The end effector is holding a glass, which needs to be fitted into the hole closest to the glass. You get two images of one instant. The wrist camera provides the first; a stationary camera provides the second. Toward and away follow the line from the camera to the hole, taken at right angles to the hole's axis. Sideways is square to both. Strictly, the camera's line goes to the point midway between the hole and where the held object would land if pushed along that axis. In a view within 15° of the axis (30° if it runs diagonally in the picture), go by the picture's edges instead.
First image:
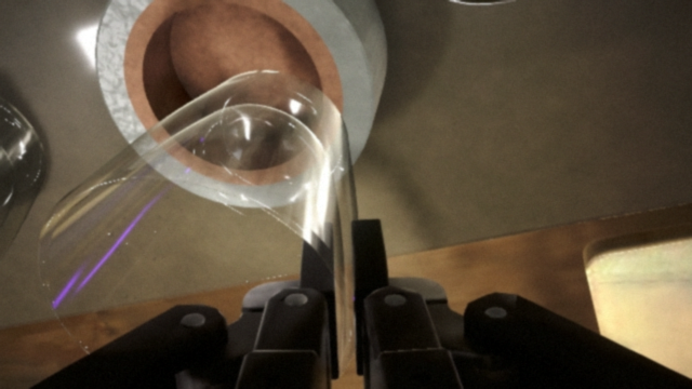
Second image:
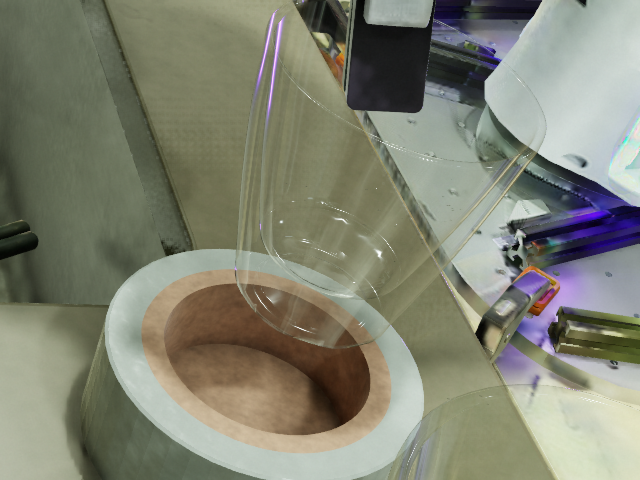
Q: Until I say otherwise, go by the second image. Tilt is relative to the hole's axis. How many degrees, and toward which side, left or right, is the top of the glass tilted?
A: 2.1 degrees, right
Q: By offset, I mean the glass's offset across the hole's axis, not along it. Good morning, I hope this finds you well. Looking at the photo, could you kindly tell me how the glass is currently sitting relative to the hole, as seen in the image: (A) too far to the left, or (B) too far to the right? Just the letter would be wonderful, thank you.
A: B
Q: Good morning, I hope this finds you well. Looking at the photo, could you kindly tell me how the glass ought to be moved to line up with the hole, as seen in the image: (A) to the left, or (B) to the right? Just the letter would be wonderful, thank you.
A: A
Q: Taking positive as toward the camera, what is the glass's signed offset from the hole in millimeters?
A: -18.0 mm
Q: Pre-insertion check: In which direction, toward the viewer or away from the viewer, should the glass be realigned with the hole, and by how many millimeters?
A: Toward the viewer, 18.0 mm
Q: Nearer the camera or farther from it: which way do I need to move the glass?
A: Nearer the camera.
